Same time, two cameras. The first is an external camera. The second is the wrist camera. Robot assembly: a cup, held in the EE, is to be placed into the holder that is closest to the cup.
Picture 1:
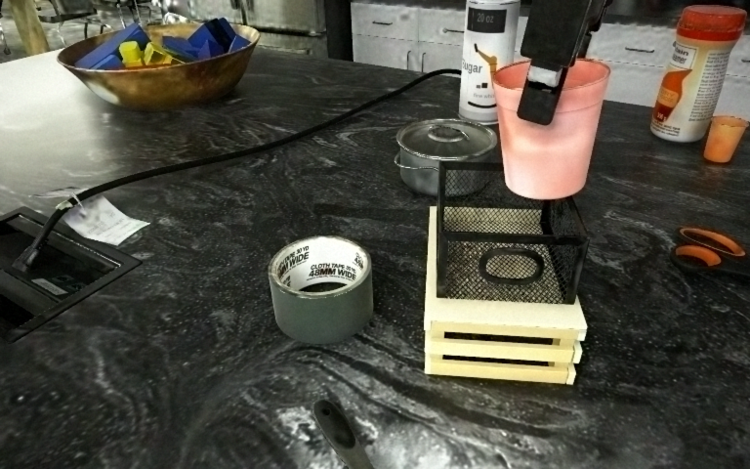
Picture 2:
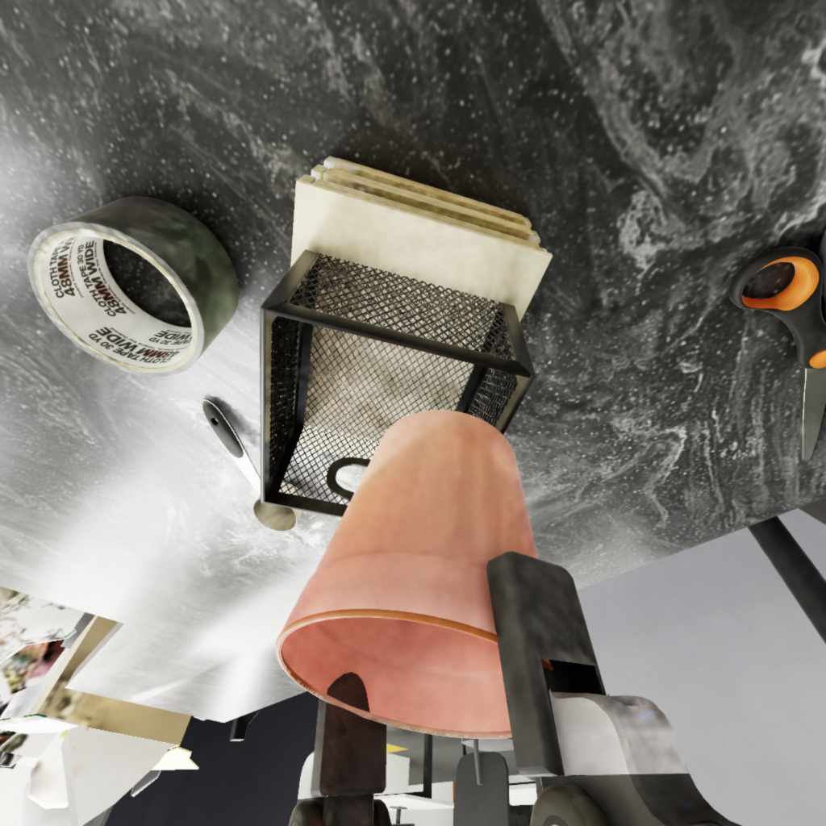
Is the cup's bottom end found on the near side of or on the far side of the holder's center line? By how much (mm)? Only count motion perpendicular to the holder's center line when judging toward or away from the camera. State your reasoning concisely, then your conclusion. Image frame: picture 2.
Picture 2: leading end at (445, 461), holder at (374, 449)
Picture 1: leading end at (544, 183), holder at (505, 194)
Let g be the gap along the axis, d the offset away from picture 2's camera, and s the offset to the right in picture 2
s ≈ 30.4 mm
In picture 2 it looks -0.2 mm out along the axis: 0.73 g + 0.68 d - 0.08 s = -0.2
In picture 1 it looks 11.5 mm out along the axis: 0.88 g - 0.45 d + 0.16 s = 11.5
Solving: g = 6.0 mm, d = -3.1 mm
So: near side, 3.1 mm
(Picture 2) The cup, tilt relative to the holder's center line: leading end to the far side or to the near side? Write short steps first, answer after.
Leading end at (445, 461)
50 mm back along its center line: (431, 571)
If it were straight, that would be at (447, 576)
The difference has a component of 3.0 px to the near side
At about 1.57 px/mm, that's 3.0 / 1.57 = 1.9 mm
Its tail end leans asin(1.9 / 50) = 2° that way, so its leading end points to the far side
So: far side
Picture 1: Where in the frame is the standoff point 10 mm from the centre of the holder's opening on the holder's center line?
(506, 182)
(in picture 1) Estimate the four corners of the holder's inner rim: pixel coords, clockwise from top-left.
(441, 161), (556, 164), (587, 236), (442, 231)
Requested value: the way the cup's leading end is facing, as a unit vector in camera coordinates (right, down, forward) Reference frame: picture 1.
[0.13, 0.84, 0.52]
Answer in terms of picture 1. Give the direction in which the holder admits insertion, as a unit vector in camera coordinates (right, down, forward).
[0.02, 0.83, 0.55]
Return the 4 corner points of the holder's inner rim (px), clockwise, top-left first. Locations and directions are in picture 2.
(264, 311), (530, 376), (443, 535), (263, 502)
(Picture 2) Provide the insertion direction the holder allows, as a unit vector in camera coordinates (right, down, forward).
[0.05, -0.65, 0.76]
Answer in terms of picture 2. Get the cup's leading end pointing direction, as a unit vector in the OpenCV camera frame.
[0.16, -0.61, 0.78]
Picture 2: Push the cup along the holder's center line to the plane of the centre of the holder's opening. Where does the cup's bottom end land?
(445, 450)
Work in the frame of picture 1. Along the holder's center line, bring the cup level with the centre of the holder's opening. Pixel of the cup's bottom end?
(543, 190)
